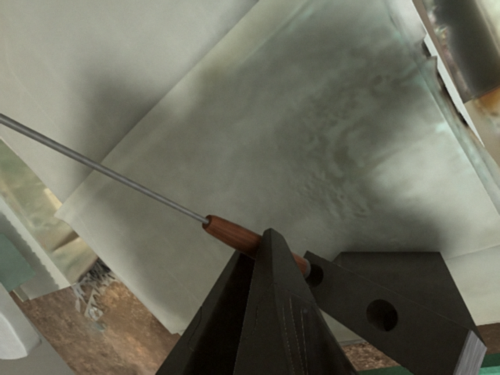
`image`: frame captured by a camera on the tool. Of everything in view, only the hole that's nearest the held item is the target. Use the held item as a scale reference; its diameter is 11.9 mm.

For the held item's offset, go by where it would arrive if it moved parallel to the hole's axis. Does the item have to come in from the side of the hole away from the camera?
Yes
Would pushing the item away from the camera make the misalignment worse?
Yes
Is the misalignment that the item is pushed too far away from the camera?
Yes
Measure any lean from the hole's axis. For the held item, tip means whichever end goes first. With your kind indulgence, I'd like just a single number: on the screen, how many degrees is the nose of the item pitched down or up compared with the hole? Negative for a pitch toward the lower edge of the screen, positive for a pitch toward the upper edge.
+3°
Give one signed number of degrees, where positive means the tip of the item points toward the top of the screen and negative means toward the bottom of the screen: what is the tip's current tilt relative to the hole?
3
